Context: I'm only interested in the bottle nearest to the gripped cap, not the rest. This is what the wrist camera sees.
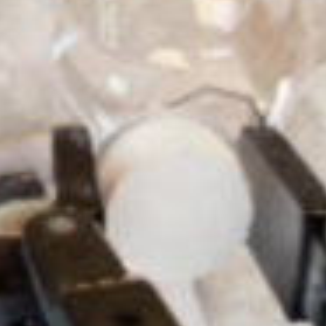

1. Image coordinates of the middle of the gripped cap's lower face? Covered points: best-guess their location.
(164, 179)
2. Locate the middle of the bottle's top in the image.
(210, 139)
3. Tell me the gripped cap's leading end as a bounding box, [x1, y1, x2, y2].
[88, 108, 240, 246]
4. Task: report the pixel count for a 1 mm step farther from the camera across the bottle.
4.2
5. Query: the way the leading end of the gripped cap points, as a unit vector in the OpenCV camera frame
[-0.07, -0.37, 0.93]
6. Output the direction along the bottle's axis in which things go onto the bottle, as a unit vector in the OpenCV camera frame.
[-0.01, -0.49, 0.87]
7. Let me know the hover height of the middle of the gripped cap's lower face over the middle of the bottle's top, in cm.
0.51 cm
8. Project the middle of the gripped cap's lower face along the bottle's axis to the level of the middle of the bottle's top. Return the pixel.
(161, 166)
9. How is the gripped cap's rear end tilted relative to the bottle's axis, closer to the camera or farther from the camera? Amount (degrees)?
closer, 6 degrees
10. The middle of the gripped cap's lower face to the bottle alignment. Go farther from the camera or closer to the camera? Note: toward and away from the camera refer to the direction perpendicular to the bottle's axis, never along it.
closer
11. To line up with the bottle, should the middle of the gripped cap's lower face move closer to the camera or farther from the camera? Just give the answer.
closer
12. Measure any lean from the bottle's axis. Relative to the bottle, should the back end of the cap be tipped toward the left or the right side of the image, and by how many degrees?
Toward the left side, 5 degrees
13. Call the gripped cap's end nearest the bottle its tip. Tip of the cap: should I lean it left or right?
Right.
